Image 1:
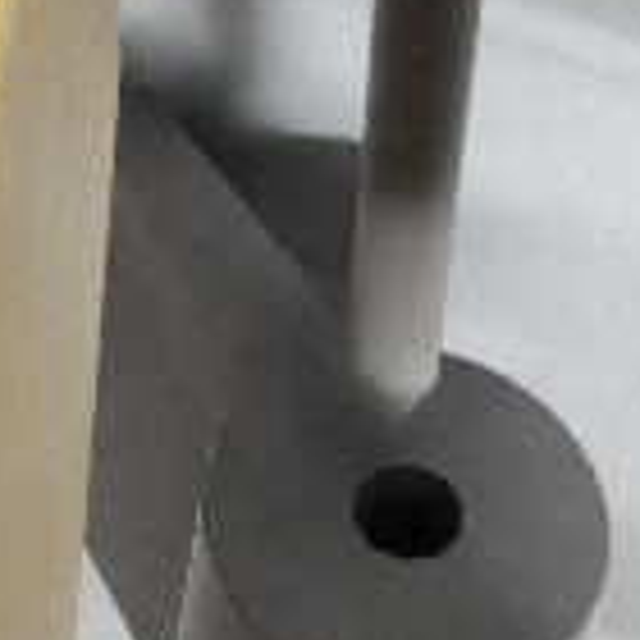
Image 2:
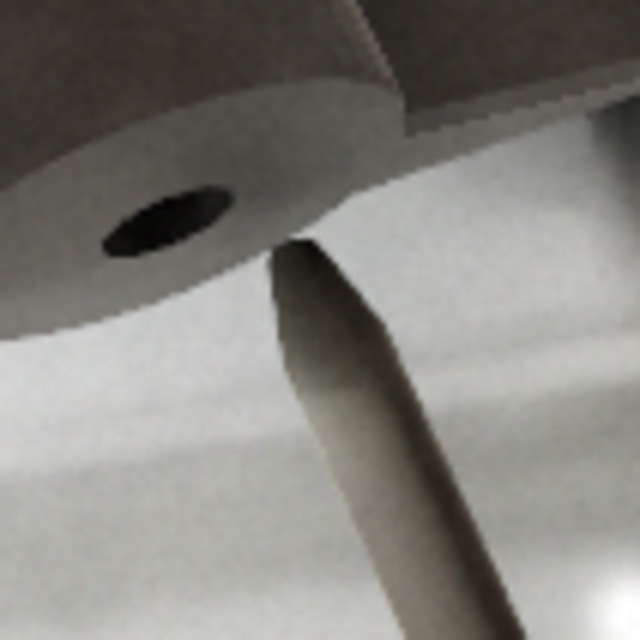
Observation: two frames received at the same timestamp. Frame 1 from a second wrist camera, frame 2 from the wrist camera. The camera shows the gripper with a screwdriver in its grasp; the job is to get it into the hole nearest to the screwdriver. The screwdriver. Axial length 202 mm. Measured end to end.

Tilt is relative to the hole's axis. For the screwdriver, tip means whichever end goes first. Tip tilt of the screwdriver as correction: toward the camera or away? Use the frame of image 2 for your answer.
As correction, the tip should be tilted 15° toward the camera.
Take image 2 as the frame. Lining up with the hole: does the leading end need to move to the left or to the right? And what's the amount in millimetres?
5.1 mm left
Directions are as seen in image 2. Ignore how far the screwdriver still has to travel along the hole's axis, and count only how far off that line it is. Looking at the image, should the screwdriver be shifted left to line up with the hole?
Yes
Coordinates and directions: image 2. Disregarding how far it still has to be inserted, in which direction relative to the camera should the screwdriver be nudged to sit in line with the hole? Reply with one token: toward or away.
toward
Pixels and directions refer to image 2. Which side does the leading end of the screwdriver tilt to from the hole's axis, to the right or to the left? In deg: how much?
4° right
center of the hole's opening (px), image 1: [408, 512]
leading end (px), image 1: [388, 400]
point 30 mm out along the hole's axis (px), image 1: [474, 215]
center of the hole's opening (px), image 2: [169, 223]
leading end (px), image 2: [293, 254]
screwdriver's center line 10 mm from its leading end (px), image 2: [361, 407]
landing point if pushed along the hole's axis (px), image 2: [268, 207]
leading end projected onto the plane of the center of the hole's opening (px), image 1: [382, 427]
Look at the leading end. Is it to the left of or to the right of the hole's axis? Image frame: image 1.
left
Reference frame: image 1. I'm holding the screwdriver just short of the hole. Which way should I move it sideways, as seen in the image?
Right.
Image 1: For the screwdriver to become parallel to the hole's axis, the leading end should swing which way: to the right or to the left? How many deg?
2° left
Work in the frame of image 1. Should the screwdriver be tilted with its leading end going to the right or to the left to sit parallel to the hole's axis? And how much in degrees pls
2° left
